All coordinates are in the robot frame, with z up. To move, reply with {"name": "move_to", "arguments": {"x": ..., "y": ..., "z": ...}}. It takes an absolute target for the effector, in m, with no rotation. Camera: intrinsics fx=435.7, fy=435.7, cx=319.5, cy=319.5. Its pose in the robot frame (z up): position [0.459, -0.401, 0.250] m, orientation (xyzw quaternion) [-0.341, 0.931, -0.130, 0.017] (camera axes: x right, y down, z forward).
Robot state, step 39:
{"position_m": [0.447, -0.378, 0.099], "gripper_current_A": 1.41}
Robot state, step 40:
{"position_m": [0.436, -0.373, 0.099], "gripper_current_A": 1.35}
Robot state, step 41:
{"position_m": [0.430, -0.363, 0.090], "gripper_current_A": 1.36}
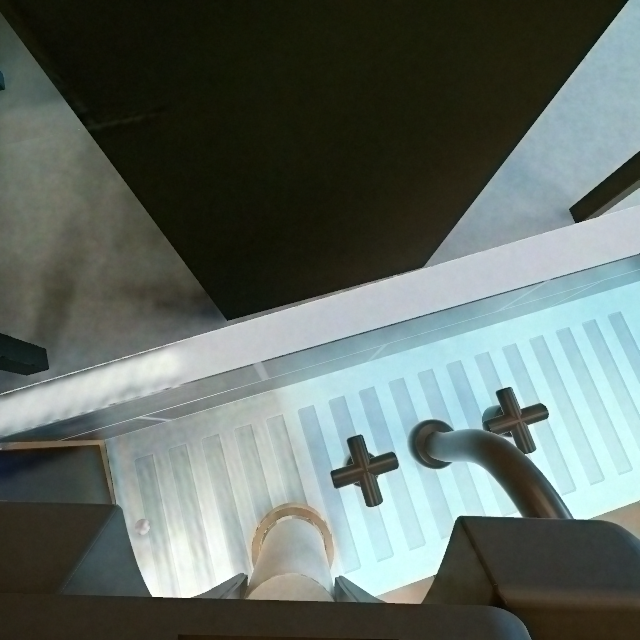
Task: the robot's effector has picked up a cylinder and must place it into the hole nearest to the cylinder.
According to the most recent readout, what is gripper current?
1.36 A
